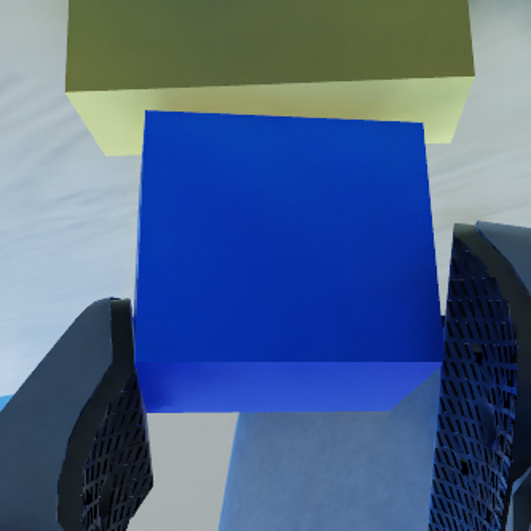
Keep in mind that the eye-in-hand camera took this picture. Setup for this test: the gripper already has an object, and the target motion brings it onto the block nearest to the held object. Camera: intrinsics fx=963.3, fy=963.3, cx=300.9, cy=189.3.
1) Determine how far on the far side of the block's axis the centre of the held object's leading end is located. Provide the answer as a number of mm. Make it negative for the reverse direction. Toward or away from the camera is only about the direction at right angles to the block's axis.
+2.6

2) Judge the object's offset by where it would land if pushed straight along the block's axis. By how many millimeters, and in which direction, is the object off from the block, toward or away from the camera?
2.6 mm away from the camera

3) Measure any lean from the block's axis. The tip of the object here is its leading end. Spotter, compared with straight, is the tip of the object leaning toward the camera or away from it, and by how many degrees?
Away from the camera, 7°

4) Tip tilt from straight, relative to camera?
7° away from the camera.

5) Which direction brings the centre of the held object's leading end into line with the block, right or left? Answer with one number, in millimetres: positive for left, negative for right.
-0.4

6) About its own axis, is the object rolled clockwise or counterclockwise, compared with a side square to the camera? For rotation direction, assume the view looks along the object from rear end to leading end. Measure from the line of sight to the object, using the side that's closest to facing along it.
clockwise

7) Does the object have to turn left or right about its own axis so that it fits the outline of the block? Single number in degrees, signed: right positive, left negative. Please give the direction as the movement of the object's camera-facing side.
-10

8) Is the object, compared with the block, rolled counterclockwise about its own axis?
no

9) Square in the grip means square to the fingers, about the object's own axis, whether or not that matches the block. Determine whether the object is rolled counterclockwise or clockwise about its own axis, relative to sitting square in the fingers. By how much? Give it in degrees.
9° clockwise

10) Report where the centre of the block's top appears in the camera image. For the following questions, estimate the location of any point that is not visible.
[274, 119]

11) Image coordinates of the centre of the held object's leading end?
[272, 160]

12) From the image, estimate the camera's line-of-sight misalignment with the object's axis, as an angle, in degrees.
63

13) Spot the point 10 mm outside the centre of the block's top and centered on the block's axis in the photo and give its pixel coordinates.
[275, 188]

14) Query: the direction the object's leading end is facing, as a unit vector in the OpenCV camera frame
[-0.03, -0.91, 0.42]

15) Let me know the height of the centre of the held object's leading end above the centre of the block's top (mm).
5.0

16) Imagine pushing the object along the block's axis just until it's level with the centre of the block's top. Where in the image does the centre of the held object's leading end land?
[271, 126]

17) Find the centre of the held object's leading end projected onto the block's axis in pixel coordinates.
[274, 153]
